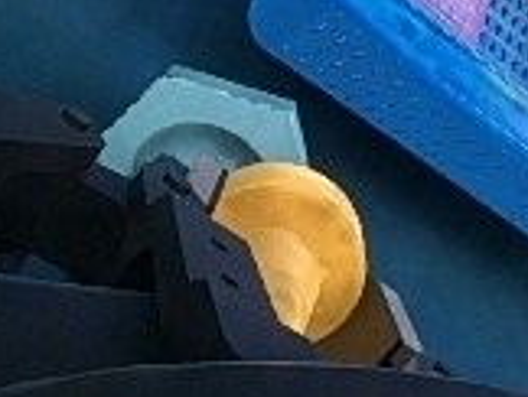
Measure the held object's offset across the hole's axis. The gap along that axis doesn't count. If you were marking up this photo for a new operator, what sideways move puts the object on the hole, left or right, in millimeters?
Left, 22.0 mm
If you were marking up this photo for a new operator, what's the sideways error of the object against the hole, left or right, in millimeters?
Right, 22.0 mm
